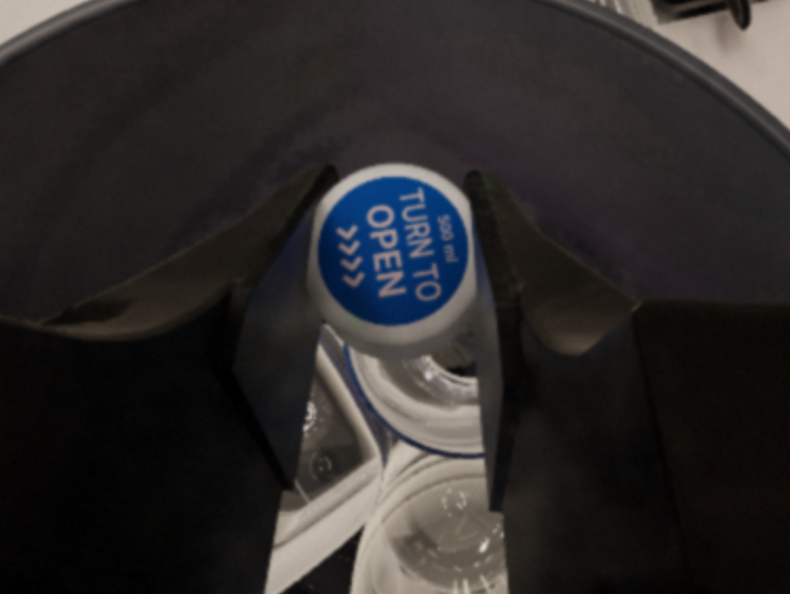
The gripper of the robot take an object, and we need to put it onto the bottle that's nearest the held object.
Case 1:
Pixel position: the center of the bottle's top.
(476, 324)
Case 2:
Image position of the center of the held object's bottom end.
(398, 270)
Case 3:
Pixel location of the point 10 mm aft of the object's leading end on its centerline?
(395, 257)
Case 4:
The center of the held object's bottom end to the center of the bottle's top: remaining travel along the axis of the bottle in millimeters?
Unclear when looking along the axis: about 2 to 18 mm. A look from the side would settle it.
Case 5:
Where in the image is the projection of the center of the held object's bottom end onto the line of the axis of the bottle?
(481, 323)
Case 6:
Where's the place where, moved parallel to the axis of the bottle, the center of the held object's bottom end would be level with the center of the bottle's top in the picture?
(399, 275)
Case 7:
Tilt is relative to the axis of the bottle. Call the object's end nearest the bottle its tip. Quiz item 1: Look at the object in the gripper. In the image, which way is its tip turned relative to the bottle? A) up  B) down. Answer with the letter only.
B
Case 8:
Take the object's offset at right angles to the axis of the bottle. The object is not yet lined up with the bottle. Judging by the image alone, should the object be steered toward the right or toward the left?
Toward the right
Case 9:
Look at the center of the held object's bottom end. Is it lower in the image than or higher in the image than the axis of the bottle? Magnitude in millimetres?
9.1 mm higher
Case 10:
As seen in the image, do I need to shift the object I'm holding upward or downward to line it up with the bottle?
downward
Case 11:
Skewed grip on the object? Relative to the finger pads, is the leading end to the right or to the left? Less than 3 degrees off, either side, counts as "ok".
ok
